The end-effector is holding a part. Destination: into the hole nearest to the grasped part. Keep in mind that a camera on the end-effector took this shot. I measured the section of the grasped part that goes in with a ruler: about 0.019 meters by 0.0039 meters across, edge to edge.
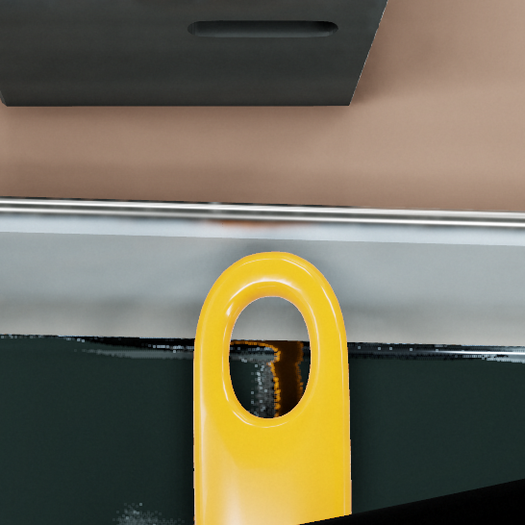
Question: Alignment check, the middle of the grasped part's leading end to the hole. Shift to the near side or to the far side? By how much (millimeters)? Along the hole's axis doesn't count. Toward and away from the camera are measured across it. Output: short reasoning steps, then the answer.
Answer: Leading end at (267, 252), hole at (262, 29)
Gap along the axis ≈ 30.6 mm
Pushed straight in, it lands at (262, 26)
Its miss has a component of 2.9 px to the near side
Scale that way ≈ 3.5 px/mm
Offset = 2.9 / 3.5 = 0.8 mm
Answer: 0.8 mm to the far side
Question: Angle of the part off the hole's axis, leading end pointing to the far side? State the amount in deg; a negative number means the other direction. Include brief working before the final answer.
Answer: If it were straight, the part would be seen about 75° from end-on
It's seen about 74° from end-on
Its rear end leans 75 - 74 = 1° to the near side, so its leading end points to the far side
Answer: 1
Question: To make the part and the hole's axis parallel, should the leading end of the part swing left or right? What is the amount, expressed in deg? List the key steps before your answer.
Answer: Leading end at (267, 252)
30 mm back along its center line: (270, 503)
If it were straight, that would be at (274, 504)
The difference has a component of 3.3 px left
At about 8.71 px/mm, that's 3.3 / 8.71 = 0.4 mm
Its rear end leans asin(0.4 / 30) = 1° that way, so its leading end points right
Answer: 1° left
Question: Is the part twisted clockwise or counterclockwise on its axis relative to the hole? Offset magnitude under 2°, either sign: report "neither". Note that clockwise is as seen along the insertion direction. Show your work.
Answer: Across its leading end, its midline runs from (231, 255) to (305, 249)
Matched to the hole, that would run from (229, 252) to (306, 252)
So it's rolled about 20° counterclockwise
Answer: counterclockwise
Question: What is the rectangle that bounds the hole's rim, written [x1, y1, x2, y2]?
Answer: [187, 20, 338, 37]
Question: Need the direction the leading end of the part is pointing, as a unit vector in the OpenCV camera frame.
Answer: [0.00, -0.96, 0.29]
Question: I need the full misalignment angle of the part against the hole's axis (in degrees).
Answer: 1
